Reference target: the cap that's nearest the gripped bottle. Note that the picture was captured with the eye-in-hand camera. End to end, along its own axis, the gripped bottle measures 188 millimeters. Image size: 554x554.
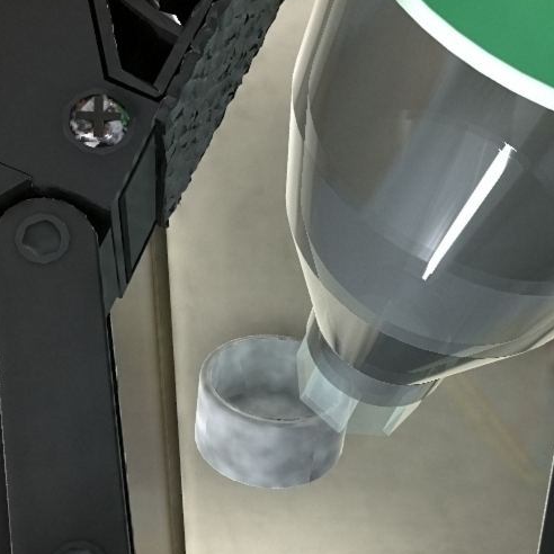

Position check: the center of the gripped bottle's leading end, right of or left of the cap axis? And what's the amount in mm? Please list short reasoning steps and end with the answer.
Leading end at (357, 380), cap at (277, 377)
Gap along the axis ≈ 6.8 mm
Pushed straight in, it lands at (351, 410)
Its miss has a component of 78.2 px right
Scale that way ≈ 5.38 px/mm
Offset = 78.2 / 5.38 = 14.5 mm
Answer: right, 14.5 mm

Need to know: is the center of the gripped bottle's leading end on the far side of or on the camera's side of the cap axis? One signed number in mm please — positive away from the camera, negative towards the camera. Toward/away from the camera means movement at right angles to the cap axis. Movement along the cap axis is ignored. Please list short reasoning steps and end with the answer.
Leading end at (357, 380), cap at (277, 377)
Gap along the axis ≈ 6.8 mm
Pushed straight in, it lands at (351, 410)
Its miss has a component of 20.4 px towards the camera
Scale that way ≈ 3.29 px/mm
Offset = 20.4 / 3.29 = 6.2 mm
Answer: -6.2

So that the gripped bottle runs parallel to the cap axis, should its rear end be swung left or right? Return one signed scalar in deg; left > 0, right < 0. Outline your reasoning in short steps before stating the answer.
Leading end at (357, 380)
50 mm back along its center line: (454, 200)
If it were straight, that would be at (404, 127)
The difference has a component of 55.5 px right
At about 6.61 px/mm, that's 55.5 / 6.61 = 8.4 mm
Its rear end leans asin(8.4 / 50) = 10° that way, so its leading end points left
Answer: +10

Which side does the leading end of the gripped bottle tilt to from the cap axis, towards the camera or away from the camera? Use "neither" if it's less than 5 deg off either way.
away

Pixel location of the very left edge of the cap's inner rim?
(211, 367)

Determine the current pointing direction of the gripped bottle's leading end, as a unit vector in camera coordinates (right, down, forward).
[-0.30, 0.58, 0.76]
